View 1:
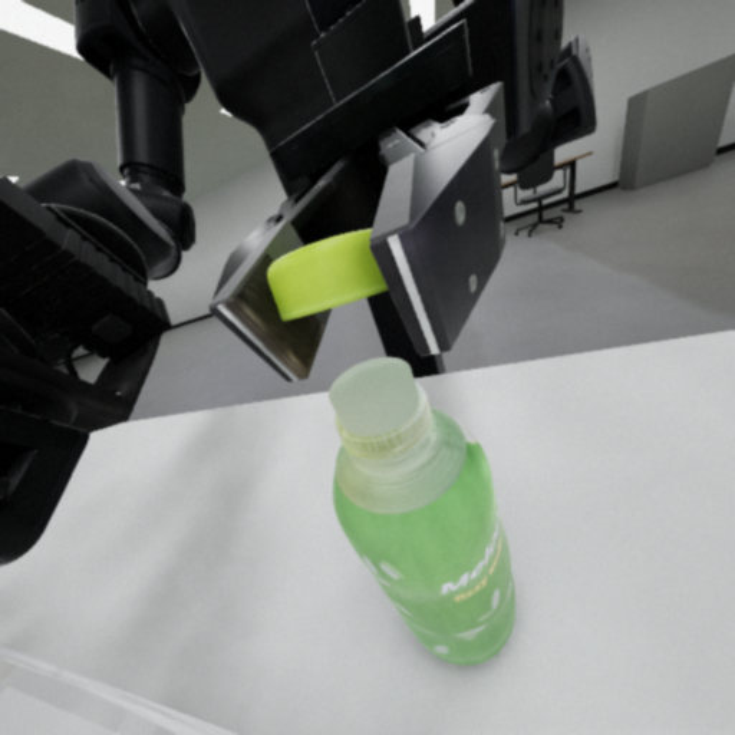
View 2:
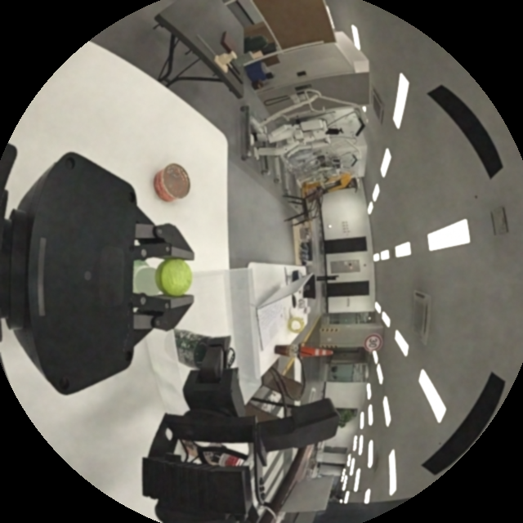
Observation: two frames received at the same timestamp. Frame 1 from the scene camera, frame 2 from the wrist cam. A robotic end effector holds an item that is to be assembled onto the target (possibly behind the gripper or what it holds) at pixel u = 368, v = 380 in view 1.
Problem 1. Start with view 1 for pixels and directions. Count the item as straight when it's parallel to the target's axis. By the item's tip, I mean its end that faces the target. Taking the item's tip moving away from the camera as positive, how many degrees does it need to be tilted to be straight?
11.8°
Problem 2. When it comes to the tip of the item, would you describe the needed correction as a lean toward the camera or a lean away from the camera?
Away
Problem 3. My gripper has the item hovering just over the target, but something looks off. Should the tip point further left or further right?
Further right.
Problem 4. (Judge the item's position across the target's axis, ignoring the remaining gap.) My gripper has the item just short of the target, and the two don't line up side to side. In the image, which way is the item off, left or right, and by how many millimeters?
Right, 2.0 mm
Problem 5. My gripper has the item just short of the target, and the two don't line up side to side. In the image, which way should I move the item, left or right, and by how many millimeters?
Left, 2.0 mm
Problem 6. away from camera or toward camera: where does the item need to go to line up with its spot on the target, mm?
away from camera, 4.4 mm
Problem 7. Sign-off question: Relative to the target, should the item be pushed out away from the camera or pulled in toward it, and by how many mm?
Out away from the camera, 4.4 mm
